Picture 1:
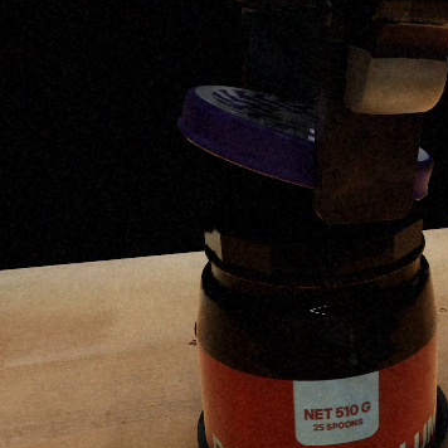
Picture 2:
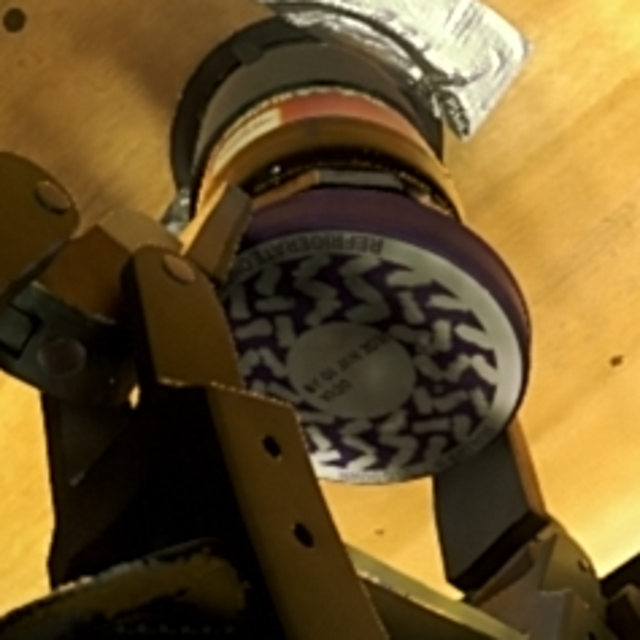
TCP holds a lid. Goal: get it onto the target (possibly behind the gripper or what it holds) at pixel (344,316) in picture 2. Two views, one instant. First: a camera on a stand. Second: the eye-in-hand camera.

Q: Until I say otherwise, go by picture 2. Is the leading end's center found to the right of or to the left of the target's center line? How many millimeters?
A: right, 1.2 mm

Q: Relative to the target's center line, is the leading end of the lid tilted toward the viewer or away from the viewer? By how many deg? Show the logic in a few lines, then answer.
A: Leading end at (355, 342)
10 mm back along its center line: (349, 378)
If it were straight, that would be at (362, 370)
The difference has a component of 6.0 px away from the viewer
At about 4.57 px/mm, that's 6.0 / 4.57 = 1.3 mm
Its tail end leans asin(1.3 / 10) = 7° that way, so its leading end points toward the viewer
=> toward, 7°

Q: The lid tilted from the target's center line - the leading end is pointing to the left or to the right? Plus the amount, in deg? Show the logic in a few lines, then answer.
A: Leading end at (355, 342)
10 mm back along its center line: (349, 378)
If it were straight, that would be at (362, 370)
The difference has a component of 14.0 px to the left
At about 5.52 px/mm, that's 14.0 / 5.52 = 2.5 mm
Its tail end leans asin(2.5 / 10) = 14° that way, so its leading end points to the right
=> right, 14°
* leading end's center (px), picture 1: (307, 157)
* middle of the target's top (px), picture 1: (316, 207)
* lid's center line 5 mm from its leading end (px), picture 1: (311, 139)
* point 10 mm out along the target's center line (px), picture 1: (314, 172)
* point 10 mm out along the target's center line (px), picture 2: (349, 340)
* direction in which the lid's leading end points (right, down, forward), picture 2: [0.14, -0.60, 0.79]
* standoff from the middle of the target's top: 14.8 mm
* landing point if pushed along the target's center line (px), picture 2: (347, 306)
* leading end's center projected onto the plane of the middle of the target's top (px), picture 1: (309, 209)
